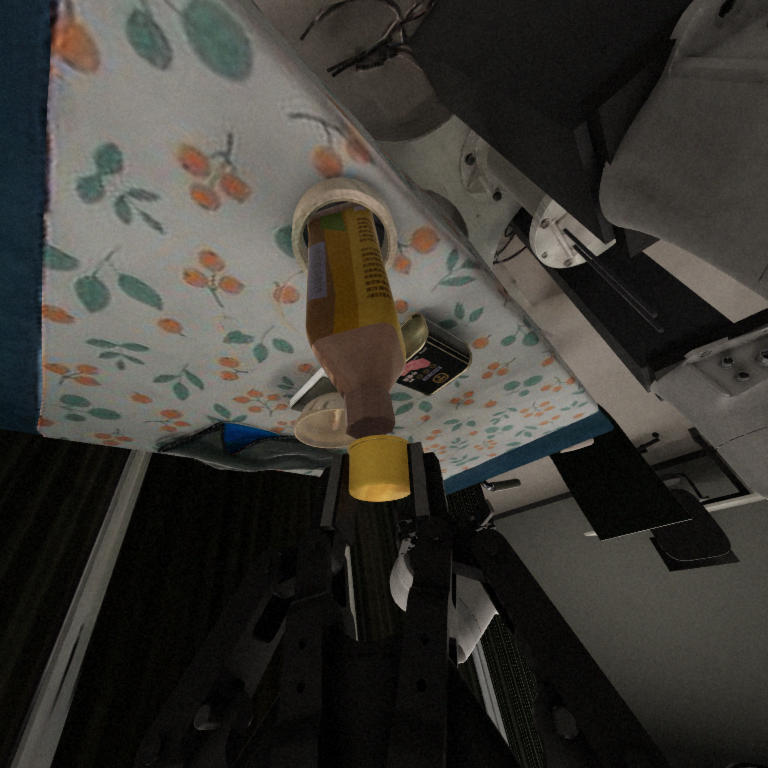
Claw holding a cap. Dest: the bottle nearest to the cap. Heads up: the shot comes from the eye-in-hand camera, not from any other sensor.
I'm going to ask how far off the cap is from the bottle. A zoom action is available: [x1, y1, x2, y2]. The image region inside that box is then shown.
[310, 380, 430, 500]
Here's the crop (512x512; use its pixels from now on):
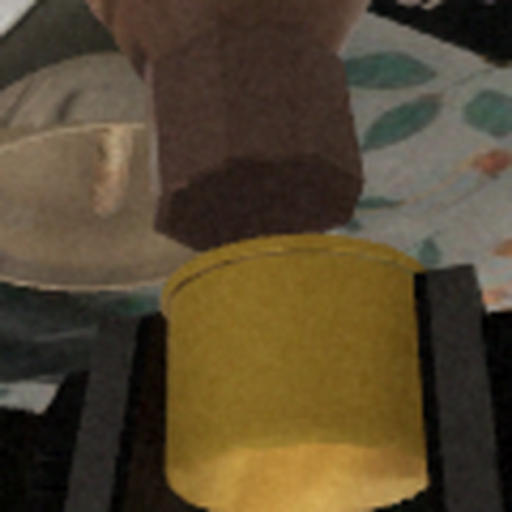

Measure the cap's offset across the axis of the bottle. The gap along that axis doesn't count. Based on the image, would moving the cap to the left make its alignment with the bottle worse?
No

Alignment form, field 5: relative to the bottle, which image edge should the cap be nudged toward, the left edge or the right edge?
Left edge

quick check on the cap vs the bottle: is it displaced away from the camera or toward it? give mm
away from the camera, 4 mm

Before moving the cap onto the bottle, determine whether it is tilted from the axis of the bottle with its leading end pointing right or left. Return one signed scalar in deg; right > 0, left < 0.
6

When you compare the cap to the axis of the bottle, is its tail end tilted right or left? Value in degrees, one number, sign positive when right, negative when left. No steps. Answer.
-6

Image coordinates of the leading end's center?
(297, 294)

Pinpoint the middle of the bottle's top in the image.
(259, 207)

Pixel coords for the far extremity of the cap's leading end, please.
(303, 346)

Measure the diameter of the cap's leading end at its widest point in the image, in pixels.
271 px

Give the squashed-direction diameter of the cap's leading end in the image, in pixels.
114 px

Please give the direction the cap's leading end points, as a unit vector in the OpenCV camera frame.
[-0.04, -0.80, 0.60]

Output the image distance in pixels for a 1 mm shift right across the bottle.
8.1

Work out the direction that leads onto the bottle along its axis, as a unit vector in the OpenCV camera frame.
[-0.14, -0.80, 0.59]

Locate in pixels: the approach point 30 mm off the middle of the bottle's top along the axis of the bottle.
(291, 452)

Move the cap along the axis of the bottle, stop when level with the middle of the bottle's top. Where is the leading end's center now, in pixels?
(286, 217)
